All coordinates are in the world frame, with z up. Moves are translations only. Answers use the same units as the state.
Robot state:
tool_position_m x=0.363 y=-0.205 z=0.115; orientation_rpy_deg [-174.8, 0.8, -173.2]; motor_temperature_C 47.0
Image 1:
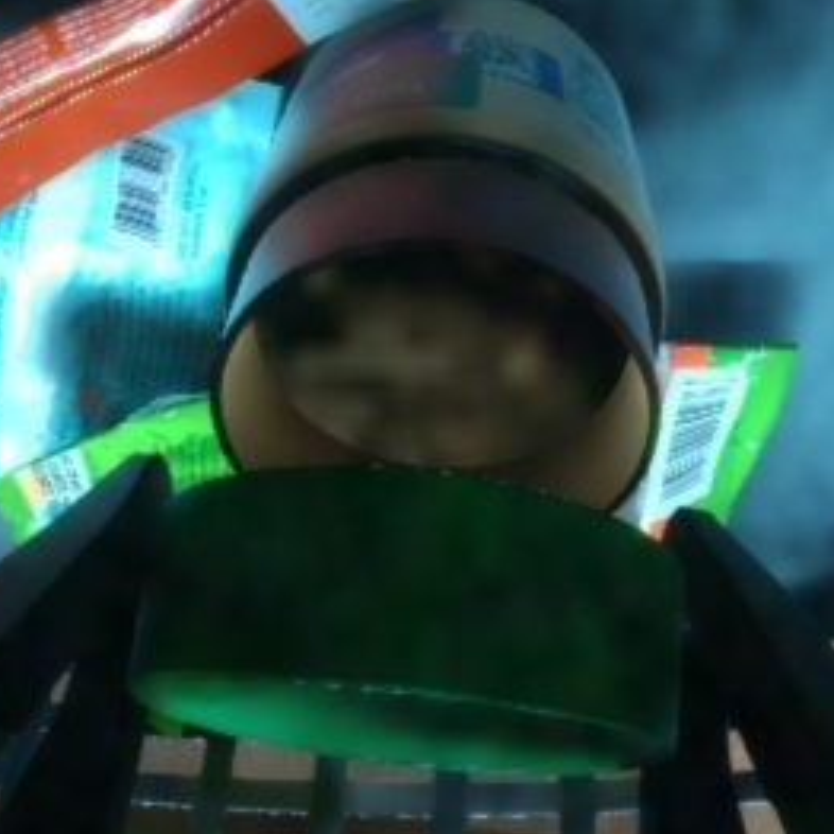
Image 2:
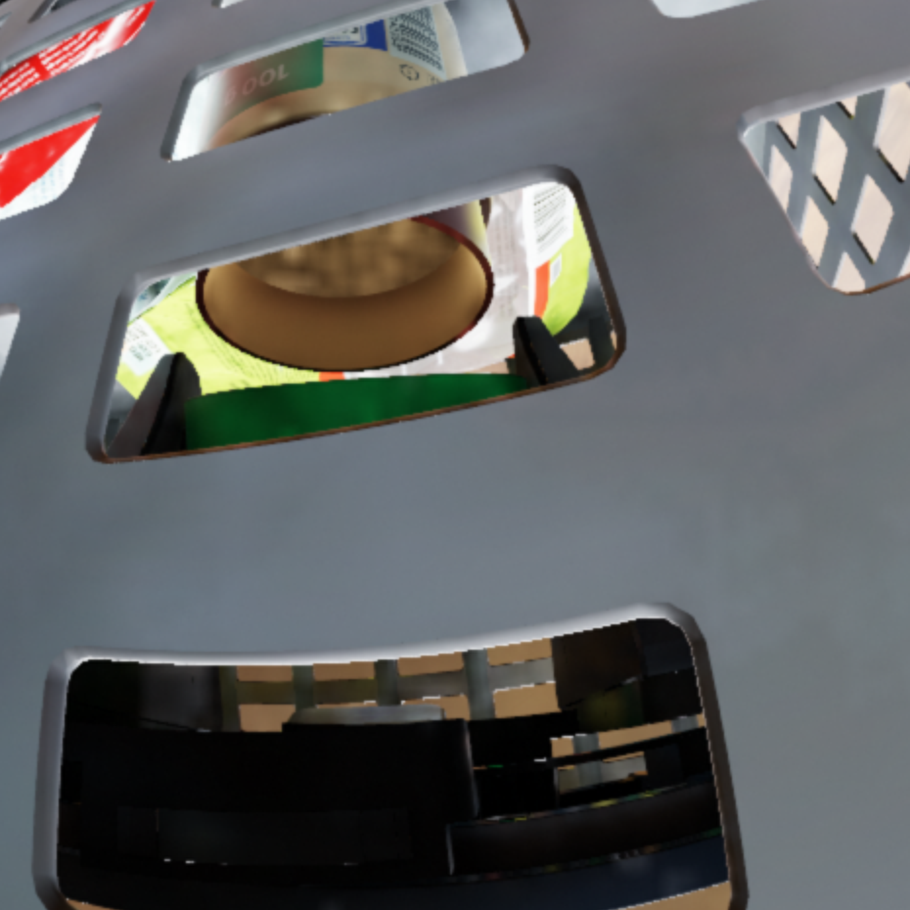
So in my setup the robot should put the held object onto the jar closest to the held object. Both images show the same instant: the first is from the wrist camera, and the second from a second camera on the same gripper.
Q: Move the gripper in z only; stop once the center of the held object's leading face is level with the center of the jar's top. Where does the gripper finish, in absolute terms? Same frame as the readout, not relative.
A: x=0.363 y=-0.205 z=0.099
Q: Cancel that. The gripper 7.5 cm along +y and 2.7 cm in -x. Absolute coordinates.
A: x=0.336 y=-0.130 z=0.115
